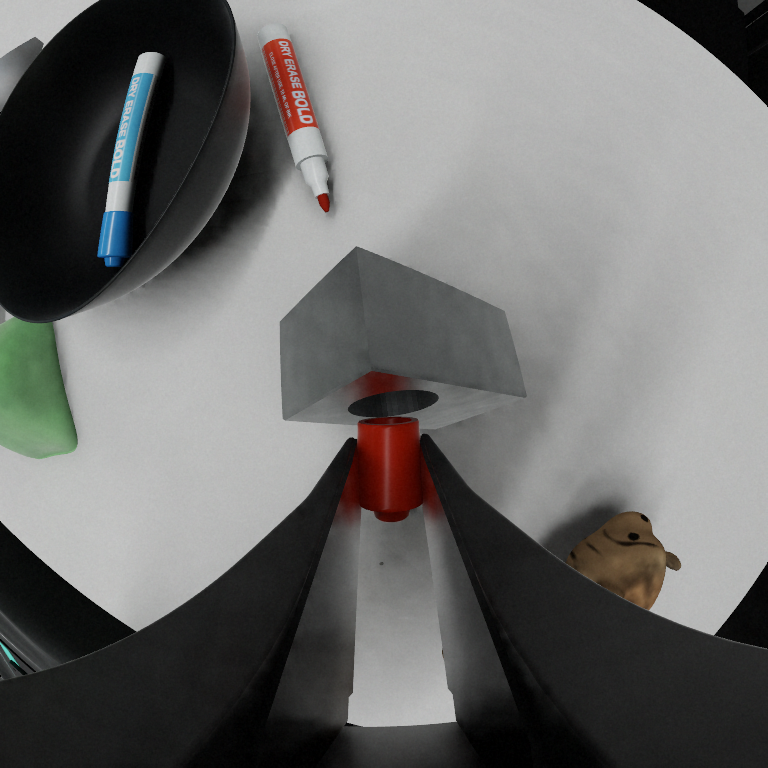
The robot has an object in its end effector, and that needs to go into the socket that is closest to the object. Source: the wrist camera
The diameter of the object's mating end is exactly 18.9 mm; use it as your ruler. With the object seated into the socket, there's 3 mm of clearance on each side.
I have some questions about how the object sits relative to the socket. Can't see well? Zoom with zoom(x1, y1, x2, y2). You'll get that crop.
zoom(250, 340, 480, 570)
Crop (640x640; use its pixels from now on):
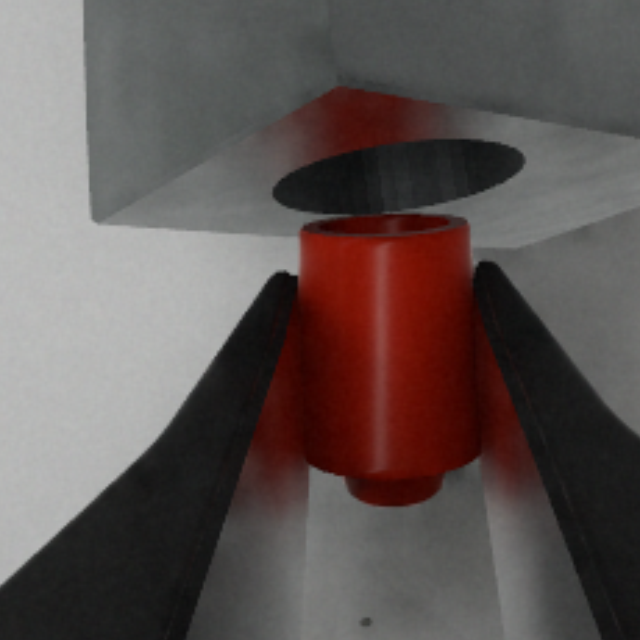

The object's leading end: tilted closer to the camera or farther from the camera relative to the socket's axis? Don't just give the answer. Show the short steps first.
If it were straight, the object would be seen about 77° from end-on
It's seen about 98° from end-on
Its rear end leans 98 - 77 = 21° farther from the camera, so its leading end points closer to the camera
=> Closer

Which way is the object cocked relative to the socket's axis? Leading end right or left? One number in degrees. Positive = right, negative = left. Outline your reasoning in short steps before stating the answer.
Leading end at (384, 224)
20 mm back along its center line: (391, 417)
If it were straight, that would be at (411, 426)
The difference has a component of 19.3 px left
At about 10.2 px/mm, that's 19.3 / 10.2 = 1.9 mm
Its rear end leans asin(1.9 / 20) = 5° that way, so its leading end points right
=> 5

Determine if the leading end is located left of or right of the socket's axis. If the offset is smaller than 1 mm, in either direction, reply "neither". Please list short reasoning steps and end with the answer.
Leading end at (384, 224), socket at (399, 180)
Gap along the axis ≈ 3.7 mm
Pushed straight in, it lands at (379, 187)
Its miss has a component of 20.5 px left
Scale that way ≈ 10.15 px/mm
Offset = 20.5 / 10.15 = 2.0 mm
=> Left

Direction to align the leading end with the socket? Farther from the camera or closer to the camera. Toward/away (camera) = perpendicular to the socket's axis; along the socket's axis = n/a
Closer

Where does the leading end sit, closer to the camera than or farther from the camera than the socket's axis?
Farther
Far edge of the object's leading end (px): (386, 212)
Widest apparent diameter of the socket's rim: 256 px
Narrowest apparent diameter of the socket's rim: 68 px
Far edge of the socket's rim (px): (402, 210)
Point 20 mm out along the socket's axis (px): (427, 384)
